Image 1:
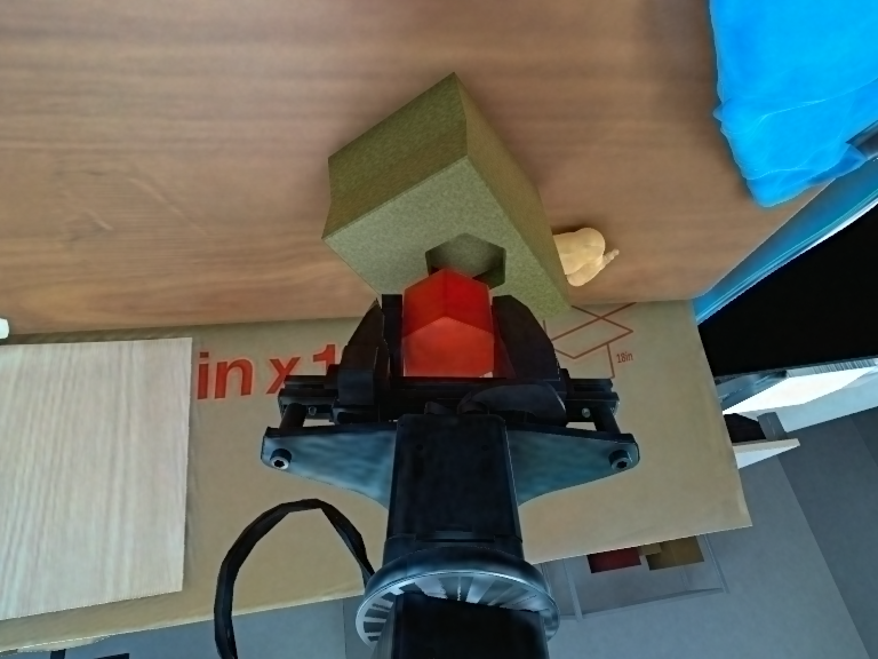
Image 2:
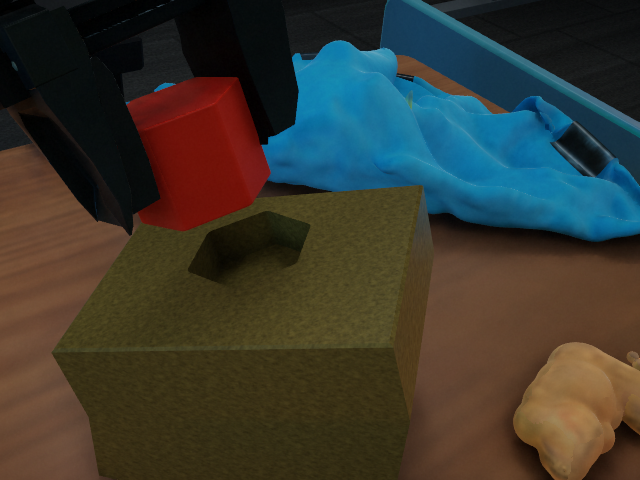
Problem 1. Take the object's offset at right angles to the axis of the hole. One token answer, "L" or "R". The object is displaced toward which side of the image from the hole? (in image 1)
L
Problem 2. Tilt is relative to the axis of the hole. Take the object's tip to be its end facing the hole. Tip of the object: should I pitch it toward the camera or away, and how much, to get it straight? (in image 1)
Toward, 6°
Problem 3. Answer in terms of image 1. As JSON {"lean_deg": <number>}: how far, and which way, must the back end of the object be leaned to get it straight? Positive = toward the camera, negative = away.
{"lean_deg": -6}
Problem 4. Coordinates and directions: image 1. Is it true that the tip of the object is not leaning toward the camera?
Yes
